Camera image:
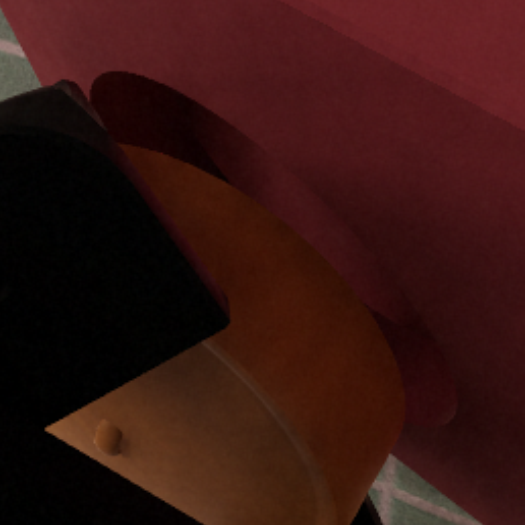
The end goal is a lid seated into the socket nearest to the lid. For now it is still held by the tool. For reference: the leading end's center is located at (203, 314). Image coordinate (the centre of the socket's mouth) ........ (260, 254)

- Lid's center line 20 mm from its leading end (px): (118, 427)
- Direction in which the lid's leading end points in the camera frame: [0.52, -0.59, 0.62]
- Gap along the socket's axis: 11 mm
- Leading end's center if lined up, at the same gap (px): (206, 311)
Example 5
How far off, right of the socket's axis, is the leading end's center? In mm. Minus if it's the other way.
0
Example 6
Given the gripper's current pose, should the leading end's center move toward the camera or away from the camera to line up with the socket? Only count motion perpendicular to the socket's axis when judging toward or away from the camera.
Toward
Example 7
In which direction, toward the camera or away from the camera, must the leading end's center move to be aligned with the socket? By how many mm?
Toward, 3 mm
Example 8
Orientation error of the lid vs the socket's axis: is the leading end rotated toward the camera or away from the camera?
Away
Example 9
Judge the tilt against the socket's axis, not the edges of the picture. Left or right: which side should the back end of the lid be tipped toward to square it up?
Left
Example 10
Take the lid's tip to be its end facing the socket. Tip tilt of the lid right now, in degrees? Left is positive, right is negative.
+6°
